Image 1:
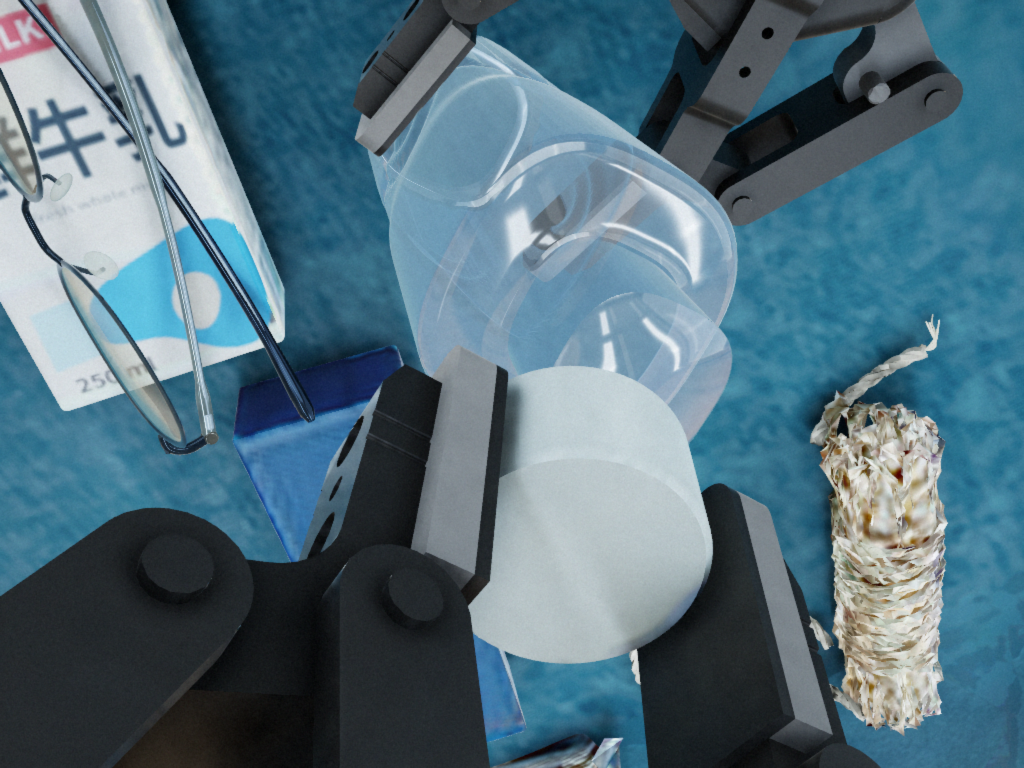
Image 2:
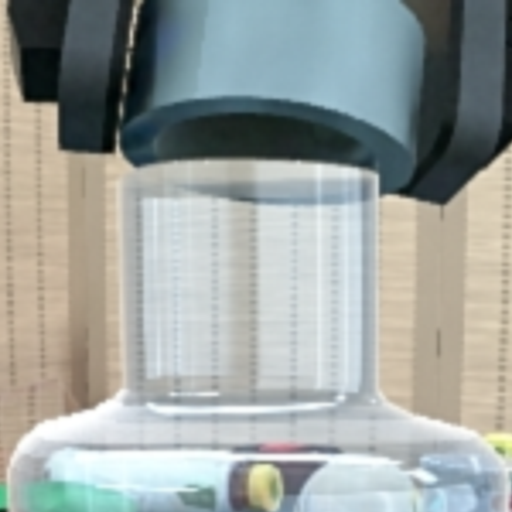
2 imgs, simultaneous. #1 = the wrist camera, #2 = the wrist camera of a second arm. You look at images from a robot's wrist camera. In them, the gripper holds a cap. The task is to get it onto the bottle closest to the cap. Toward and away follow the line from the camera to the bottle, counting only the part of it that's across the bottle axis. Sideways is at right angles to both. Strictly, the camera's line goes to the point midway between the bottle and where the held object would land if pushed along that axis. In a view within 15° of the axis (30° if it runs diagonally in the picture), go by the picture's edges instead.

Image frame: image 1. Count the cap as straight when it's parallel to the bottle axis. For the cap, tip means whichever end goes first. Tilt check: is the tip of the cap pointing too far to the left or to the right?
right
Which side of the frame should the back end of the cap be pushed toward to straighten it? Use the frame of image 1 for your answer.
Right
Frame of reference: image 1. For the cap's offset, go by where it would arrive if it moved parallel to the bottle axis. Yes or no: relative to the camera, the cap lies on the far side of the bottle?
Yes
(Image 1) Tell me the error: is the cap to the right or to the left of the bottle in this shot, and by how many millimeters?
To the left, 14.4 millimeters
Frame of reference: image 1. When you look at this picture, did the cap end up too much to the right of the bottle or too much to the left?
left
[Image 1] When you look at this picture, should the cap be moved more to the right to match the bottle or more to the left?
right
